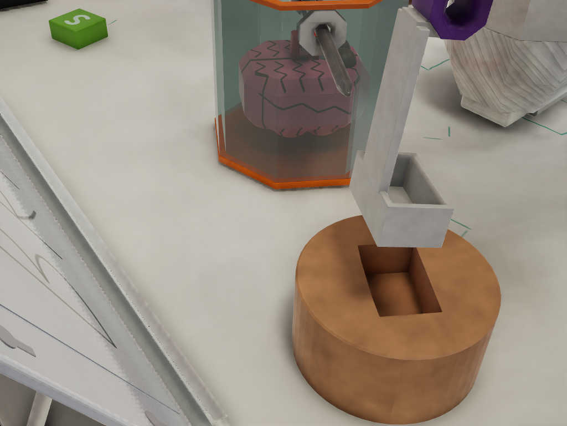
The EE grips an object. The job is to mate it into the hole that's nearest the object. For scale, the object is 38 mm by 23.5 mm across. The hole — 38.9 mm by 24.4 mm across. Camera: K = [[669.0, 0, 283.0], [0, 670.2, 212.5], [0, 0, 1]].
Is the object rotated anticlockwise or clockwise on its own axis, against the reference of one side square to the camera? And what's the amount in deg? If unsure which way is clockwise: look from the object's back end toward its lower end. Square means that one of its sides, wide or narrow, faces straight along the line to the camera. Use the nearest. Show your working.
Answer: Across its lower end, its midline runs from [361, 215] to [422, 217]
Square to the camera, that would run from [361, 207] to [424, 224]
So it's rolled about 25° anticlockwise
Answer: 25° anticlockwise

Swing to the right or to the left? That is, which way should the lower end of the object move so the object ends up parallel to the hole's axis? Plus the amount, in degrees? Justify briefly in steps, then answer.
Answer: Lower end at [392, 216]
50 mm back along its center line: [428, 84]
If it were straight, that would be at [414, 91]
The difference has a component of 13.0 px to the right
At about 3.25 px/mm, that's 13.0 / 3.25 = 4.0 mm
Its back end leans asin(4.0 / 50) = 5° that way, so its lower end points to the left
Answer: 5° right

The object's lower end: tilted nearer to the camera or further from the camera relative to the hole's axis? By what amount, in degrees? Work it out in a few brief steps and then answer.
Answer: If it were straight, the object would be seen about 51° from end-on
It's seen about 60° from end-on
Its back end leans 60 - 51 = 9° further from the camera, so its lower end points nearer to the camera
Answer: 9° nearer

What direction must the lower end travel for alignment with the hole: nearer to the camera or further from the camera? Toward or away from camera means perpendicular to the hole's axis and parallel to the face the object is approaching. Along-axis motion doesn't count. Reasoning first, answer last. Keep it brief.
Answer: Lower end at [392, 216], hole at [397, 277]
Gap along the axis ≈ 32.4 mm
Pushed straight in, it lands at [381, 280]
Its miss has a component of 6.5 px nearer to the camera
Scale that way ≈ 1.8 px/mm
Offset = 6.5 / 1.8 = 3.6 mm
Answer: further

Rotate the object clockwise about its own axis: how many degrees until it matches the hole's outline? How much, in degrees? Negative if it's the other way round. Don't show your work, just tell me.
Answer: 2

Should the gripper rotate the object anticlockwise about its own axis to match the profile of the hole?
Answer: no

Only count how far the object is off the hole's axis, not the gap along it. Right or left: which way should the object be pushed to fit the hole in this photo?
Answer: It should be pushed to the right.

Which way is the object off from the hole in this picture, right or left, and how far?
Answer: Left, 5.7 mm
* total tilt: 10°
